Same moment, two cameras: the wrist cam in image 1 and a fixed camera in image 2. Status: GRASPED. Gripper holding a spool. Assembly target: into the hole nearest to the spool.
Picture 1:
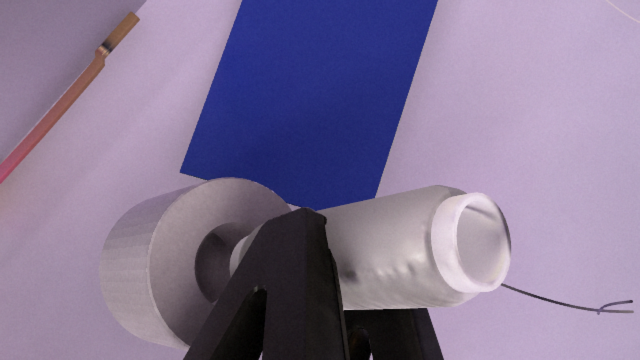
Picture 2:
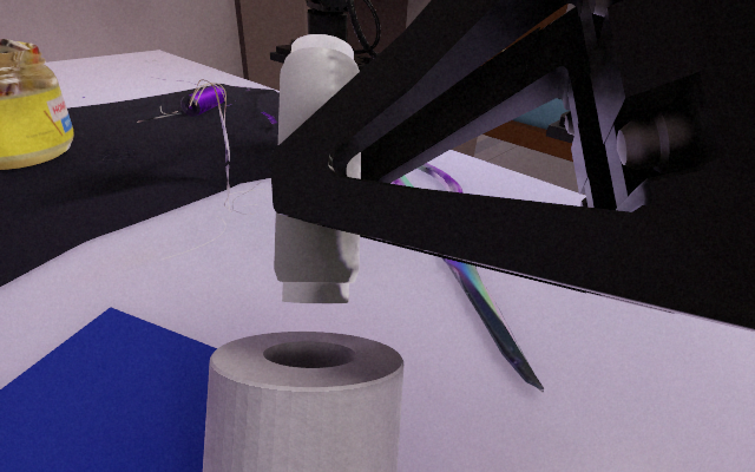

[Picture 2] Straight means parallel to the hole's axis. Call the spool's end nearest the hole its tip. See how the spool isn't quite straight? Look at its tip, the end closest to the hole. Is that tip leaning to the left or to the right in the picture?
Right
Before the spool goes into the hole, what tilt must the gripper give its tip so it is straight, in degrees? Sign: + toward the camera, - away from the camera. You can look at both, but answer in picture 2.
-6°
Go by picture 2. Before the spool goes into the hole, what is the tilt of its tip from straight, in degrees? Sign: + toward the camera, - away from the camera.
+6°
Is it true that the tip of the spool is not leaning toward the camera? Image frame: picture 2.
No
